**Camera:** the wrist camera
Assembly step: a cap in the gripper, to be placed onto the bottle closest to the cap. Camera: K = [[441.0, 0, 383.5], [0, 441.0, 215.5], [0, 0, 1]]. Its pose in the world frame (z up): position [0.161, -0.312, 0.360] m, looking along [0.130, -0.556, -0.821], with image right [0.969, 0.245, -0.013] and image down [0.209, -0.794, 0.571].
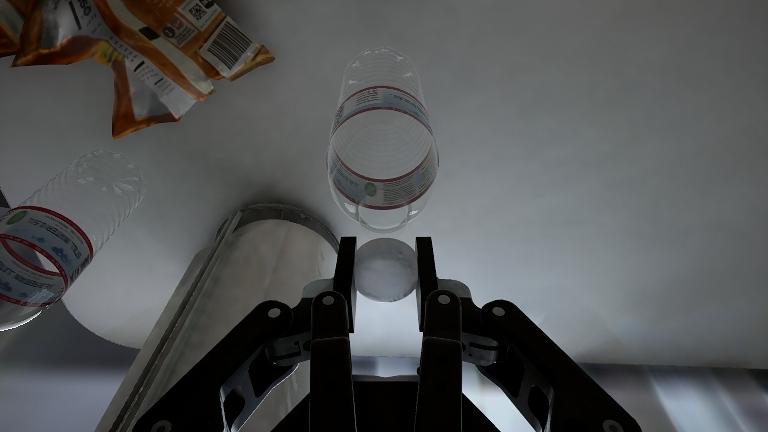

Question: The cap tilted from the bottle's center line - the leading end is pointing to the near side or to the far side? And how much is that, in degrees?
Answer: 0°
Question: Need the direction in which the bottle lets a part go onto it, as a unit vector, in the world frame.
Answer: [0.00, 0.00, -1.00]
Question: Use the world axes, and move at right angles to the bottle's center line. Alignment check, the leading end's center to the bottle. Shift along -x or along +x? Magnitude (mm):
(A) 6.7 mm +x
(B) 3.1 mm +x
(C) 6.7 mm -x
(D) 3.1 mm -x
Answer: D
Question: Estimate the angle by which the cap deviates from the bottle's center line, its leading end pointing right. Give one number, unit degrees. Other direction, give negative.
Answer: 0
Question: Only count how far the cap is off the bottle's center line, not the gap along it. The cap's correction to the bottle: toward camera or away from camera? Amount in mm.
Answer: Toward camera, 6.8 mm.
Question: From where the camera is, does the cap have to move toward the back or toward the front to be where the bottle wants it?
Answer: front
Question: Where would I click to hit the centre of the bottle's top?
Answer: (382, 222)
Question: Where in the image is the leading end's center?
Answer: (385, 262)
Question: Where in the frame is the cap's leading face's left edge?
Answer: (353, 262)
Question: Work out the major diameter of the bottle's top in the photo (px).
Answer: 48 px
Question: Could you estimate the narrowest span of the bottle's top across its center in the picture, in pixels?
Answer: 39 px
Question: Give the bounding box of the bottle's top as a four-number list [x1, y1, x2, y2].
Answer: [359, 202, 407, 242]
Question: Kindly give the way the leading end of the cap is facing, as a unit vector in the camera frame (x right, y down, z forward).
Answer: [0.01, -0.57, 0.82]
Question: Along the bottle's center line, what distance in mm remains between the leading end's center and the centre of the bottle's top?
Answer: 20.2 mm
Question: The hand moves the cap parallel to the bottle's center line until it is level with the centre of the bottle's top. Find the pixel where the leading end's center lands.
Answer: (386, 234)
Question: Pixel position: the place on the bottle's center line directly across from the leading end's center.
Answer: (382, 250)
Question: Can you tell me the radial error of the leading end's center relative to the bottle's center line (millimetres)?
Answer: 7.0 mm
